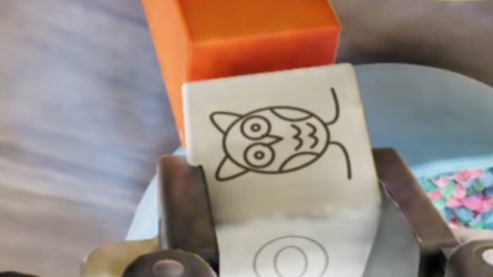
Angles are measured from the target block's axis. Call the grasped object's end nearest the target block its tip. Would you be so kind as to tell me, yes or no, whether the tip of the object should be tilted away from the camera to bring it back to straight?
Yes

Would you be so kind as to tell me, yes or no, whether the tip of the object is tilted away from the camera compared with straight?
No

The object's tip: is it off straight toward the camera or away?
Toward, by 3.5°.

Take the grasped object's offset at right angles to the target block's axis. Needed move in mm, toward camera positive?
1 mm

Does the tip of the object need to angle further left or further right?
Further left

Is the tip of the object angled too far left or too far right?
Too far right

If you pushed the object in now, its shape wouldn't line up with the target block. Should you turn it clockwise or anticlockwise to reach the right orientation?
Turn it clockwise.

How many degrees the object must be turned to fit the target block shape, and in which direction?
9.7° clockwise

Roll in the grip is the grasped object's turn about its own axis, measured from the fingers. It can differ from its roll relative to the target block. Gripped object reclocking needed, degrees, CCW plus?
-9.7°
